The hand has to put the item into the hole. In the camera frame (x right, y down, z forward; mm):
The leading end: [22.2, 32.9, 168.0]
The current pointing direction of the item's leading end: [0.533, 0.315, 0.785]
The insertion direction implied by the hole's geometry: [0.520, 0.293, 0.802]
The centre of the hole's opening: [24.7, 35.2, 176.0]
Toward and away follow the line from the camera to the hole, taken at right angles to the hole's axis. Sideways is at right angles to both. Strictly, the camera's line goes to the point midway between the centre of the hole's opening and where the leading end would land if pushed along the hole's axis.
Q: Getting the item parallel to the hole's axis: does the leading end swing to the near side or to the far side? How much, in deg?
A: Far side, 1°
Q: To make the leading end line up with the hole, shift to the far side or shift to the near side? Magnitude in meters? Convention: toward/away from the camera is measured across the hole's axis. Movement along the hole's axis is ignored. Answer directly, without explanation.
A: Far side, 0.0022 m
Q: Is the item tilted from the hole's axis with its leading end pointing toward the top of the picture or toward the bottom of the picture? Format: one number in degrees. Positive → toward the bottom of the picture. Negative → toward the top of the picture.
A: 1
